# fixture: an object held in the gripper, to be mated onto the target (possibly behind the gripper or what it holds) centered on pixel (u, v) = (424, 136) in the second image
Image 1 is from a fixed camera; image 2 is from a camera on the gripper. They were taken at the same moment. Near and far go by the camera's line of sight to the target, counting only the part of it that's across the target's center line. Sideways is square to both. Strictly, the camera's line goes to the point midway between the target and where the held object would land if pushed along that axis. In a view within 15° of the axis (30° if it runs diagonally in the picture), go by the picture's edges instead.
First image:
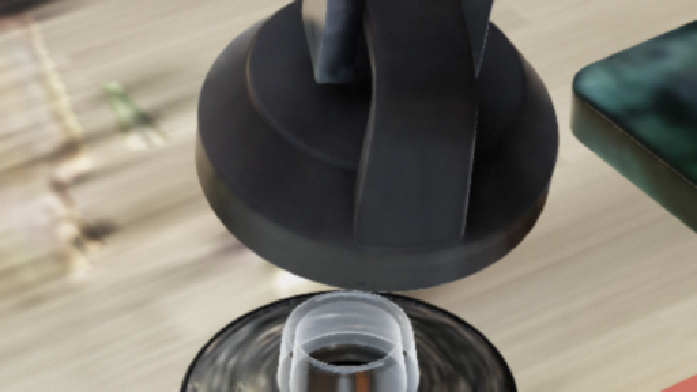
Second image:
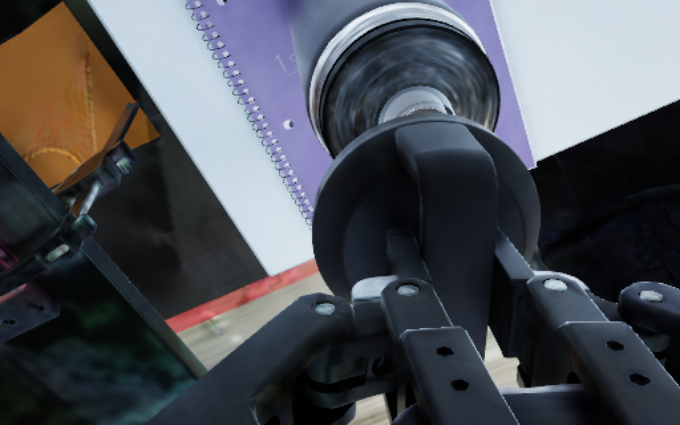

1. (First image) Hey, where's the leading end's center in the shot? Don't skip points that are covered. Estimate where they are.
(373, 158)
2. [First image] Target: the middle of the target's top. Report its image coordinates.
(347, 330)
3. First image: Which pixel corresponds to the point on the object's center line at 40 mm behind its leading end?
(393, 19)
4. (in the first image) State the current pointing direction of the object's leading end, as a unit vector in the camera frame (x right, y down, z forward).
[-0.09, 0.69, 0.72]
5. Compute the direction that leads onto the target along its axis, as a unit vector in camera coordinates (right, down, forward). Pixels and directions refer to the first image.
[0.01, 0.80, 0.60]
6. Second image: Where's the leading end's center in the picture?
(420, 219)
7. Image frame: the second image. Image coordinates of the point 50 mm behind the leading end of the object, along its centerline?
(453, 288)
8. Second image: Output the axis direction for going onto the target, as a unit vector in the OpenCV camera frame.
[-0.12, -0.52, 0.85]
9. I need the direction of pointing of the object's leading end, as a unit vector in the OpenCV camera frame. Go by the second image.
[-0.05, -0.36, 0.93]
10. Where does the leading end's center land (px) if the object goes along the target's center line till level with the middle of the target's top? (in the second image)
(400, 176)
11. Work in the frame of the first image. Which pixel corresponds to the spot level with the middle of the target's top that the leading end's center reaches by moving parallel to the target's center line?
(373, 277)
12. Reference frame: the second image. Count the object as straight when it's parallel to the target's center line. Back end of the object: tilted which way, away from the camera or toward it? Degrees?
Toward the camera, 11°
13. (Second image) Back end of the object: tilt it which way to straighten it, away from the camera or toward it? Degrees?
Away from the camera, 11°
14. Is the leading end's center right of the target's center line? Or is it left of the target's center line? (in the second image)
left
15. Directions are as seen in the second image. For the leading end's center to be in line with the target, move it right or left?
right
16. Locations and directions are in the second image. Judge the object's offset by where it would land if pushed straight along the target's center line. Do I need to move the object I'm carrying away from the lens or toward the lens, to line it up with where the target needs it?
I need to move it toward the lens.
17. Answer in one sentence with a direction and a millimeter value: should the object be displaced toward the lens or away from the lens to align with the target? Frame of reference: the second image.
It should be displaced 11.0 mm toward the lens.
